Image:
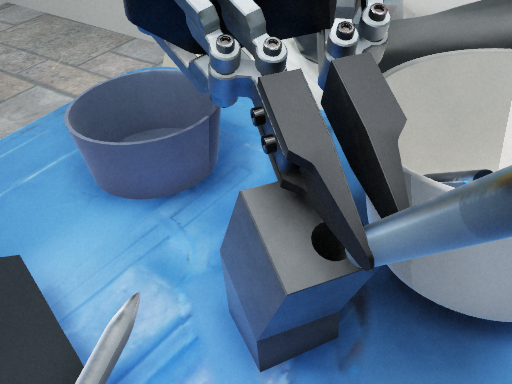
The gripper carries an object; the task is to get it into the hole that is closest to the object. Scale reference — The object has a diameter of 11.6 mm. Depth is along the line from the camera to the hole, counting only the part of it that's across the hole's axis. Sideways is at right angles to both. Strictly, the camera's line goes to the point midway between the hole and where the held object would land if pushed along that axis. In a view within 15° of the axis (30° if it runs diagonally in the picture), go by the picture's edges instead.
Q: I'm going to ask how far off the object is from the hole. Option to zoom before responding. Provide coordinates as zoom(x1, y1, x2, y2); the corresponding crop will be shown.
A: zoom(250, 100, 450, 300)
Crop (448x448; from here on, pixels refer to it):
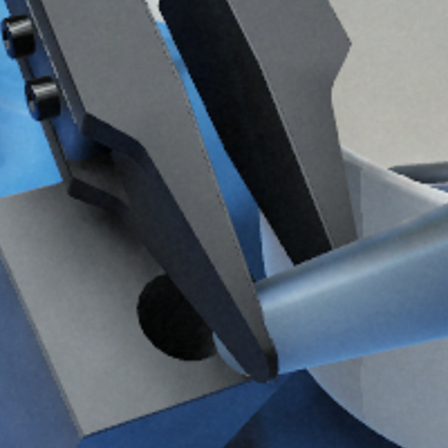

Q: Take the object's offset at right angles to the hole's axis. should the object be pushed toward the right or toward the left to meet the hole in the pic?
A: toward the left

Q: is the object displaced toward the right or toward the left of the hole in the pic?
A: toward the right

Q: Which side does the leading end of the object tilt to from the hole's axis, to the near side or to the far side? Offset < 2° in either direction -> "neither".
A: Far side
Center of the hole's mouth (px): (184,315)
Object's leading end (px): (256,331)
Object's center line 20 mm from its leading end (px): (315,313)
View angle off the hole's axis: 32°
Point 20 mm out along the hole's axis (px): (235,241)
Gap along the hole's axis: 4 mm
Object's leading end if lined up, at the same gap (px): (193,303)
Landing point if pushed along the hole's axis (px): (246,343)
